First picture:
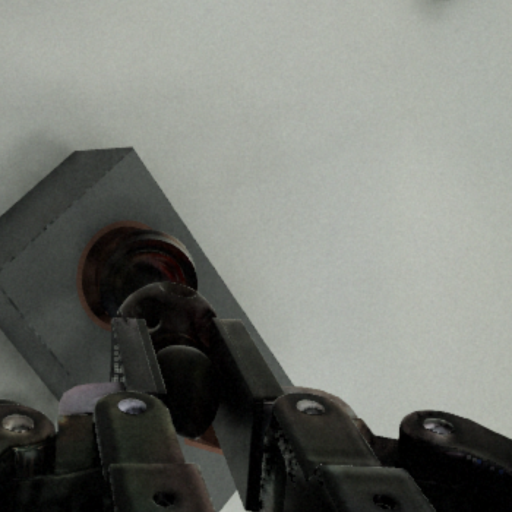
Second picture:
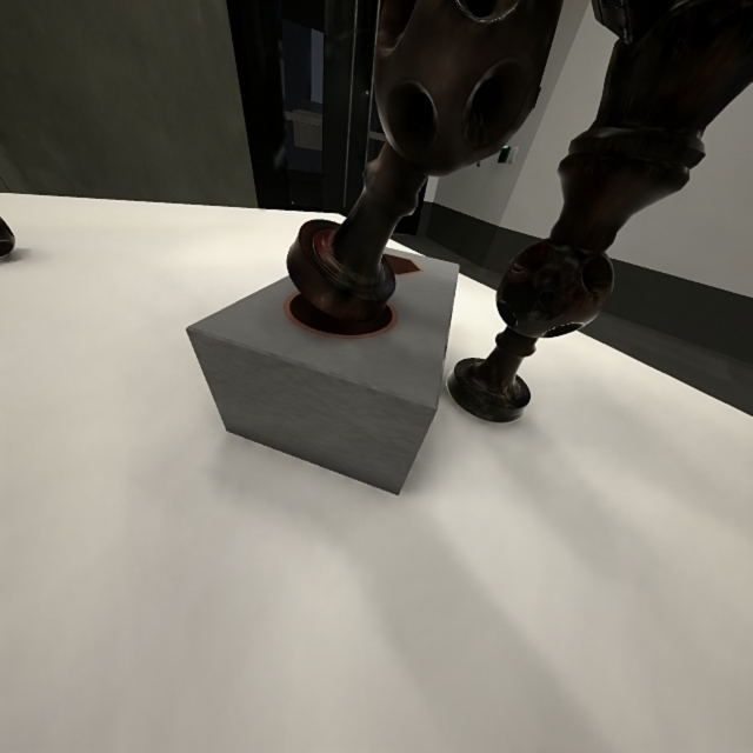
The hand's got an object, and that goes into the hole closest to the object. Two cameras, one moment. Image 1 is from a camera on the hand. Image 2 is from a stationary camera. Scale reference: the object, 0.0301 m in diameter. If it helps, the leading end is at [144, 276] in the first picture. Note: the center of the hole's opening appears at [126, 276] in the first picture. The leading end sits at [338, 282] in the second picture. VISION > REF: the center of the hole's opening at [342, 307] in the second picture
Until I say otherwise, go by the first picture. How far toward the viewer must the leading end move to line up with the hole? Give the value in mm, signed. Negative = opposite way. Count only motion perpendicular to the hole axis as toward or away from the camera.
2
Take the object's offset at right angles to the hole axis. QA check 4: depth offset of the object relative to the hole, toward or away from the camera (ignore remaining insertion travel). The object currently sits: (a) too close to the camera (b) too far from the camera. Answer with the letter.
b
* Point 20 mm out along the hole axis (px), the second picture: [347, 235]
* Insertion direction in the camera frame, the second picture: [-0.14, 0.75, 0.64]
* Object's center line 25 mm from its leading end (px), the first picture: [156, 306]
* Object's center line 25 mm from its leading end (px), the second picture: [384, 199]
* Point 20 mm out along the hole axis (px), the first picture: [163, 284]
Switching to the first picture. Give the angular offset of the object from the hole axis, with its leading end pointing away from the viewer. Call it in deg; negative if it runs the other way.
22
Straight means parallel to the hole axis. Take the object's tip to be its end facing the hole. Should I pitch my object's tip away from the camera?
No.
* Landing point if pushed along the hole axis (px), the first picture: [132, 274]
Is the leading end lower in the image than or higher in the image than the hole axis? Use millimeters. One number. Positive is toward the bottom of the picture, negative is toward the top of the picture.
-1
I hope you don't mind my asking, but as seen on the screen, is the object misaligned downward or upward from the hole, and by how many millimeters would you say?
Upward, 1 mm
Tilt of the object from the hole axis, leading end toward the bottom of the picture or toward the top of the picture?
Up
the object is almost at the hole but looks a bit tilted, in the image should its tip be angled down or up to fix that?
its tip should be angled down.
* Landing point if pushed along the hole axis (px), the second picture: [337, 305]
